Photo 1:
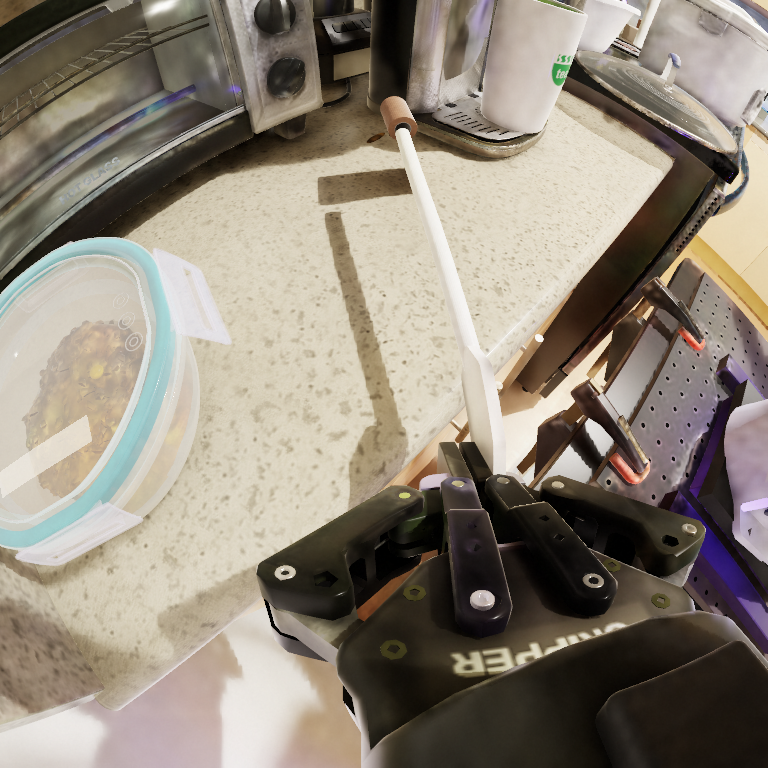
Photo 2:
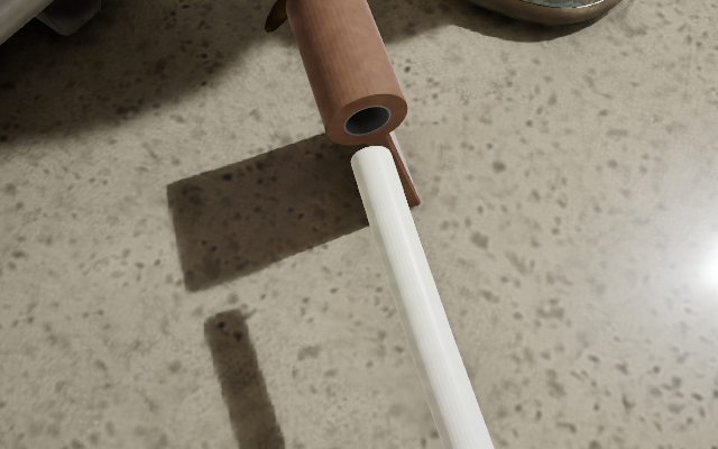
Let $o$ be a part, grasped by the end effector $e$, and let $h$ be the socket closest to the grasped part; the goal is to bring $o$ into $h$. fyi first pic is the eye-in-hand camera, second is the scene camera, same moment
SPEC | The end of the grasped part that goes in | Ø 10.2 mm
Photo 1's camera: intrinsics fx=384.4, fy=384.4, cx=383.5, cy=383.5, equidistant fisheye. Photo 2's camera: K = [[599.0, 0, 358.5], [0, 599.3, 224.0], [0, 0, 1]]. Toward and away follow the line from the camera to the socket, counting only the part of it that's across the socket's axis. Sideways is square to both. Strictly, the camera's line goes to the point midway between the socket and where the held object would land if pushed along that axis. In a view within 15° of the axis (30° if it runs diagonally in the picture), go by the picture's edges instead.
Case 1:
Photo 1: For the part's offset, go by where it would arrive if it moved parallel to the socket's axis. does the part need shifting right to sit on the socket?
yes
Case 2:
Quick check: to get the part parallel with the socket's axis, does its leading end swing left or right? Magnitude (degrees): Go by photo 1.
4.0° left
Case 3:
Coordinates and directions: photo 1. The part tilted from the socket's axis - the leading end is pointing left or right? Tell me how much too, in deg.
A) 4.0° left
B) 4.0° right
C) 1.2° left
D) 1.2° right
B
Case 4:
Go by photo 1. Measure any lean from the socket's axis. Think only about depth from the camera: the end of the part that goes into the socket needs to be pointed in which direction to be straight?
Away from the camera
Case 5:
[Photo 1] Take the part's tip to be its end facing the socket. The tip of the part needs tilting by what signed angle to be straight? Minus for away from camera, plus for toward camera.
-5.2°
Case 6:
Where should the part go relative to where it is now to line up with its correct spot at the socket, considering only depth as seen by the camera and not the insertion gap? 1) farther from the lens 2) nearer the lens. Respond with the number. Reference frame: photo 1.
1
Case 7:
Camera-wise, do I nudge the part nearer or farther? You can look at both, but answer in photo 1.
farther
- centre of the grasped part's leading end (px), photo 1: (402, 132)
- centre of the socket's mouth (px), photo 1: (402, 129)
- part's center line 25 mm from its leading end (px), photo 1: (407, 152)
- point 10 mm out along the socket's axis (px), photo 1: (405, 135)
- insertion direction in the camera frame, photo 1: [-0.15, -0.90, 0.41]
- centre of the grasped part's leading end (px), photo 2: (368, 152)
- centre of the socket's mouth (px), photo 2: (367, 120)
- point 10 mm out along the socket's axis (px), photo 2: (379, 154)
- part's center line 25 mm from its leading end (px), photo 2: (398, 249)
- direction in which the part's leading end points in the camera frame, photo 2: [-0.26, -0.92, 0.28]
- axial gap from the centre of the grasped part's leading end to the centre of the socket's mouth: 10 mm
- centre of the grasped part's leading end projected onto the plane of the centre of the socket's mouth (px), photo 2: (356, 118)
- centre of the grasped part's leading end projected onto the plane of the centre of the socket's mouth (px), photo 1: (399, 126)
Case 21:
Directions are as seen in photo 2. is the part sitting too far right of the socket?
no
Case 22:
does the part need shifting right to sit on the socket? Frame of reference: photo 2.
yes
